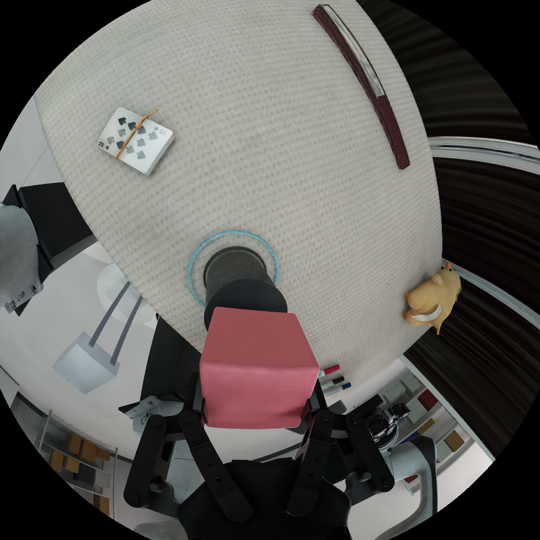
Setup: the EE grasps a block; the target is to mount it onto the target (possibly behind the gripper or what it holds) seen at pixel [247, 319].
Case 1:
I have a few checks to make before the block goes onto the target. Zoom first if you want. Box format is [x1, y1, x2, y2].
[150, 220, 340, 410]
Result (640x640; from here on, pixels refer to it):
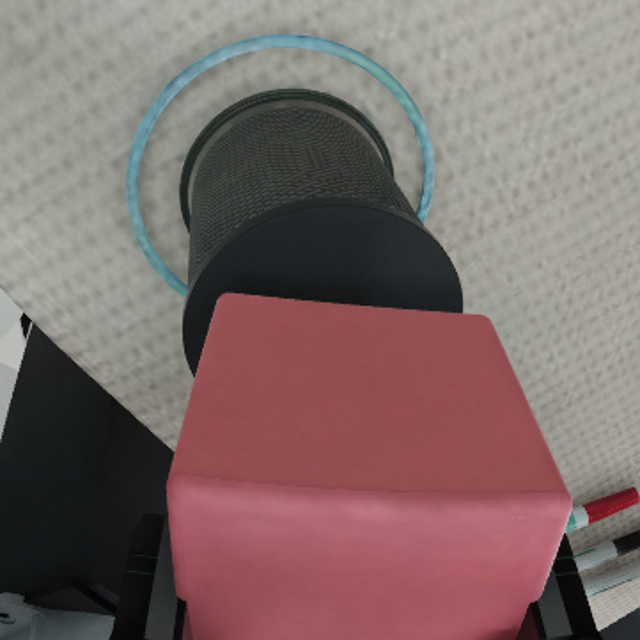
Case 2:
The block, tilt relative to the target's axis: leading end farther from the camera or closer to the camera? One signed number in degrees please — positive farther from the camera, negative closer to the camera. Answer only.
8
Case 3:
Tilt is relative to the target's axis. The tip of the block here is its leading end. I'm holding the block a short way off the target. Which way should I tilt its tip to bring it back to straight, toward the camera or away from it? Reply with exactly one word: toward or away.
toward
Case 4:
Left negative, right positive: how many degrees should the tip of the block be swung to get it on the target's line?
-8°
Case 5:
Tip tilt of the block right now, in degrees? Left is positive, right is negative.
-8°
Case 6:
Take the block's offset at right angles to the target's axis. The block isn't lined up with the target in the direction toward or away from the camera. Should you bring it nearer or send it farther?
Nearer
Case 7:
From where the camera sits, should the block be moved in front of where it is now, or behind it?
in front
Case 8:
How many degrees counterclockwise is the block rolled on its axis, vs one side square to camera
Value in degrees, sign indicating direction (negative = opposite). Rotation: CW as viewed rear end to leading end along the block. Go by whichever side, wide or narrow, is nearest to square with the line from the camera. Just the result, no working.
-9
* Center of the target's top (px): (327, 335)
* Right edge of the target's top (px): (464, 294)
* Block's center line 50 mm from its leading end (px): (358, 562)
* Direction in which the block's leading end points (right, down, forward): [-0.11, -0.30, 0.95]
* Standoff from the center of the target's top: 29.1 mm
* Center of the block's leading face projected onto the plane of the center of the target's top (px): (328, 351)
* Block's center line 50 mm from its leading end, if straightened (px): (398, 572)
